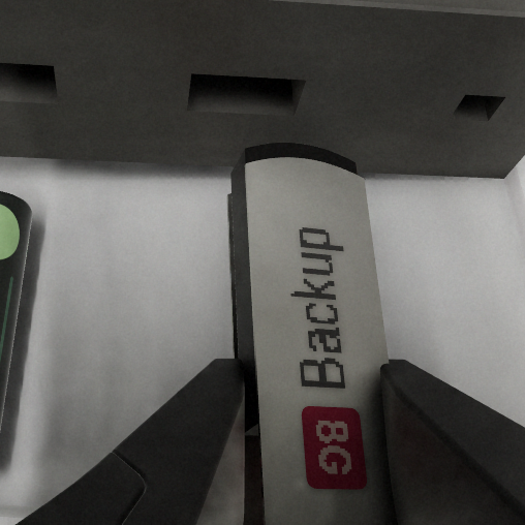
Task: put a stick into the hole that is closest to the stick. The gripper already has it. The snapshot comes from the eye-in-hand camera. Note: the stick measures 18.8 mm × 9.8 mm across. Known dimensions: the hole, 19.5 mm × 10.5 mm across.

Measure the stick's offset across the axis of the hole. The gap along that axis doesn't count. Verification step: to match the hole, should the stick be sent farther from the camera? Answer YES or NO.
YES

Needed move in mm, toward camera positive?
-5.8 mm

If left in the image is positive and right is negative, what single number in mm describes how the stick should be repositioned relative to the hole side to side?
+7.1 mm

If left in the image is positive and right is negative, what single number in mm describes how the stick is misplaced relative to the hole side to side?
-7.1 mm

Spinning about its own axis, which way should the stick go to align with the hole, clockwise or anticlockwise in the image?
It should go anticlockwise.

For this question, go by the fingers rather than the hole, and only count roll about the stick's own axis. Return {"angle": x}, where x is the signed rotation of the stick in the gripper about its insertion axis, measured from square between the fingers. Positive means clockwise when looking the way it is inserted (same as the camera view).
{"angle": 17}
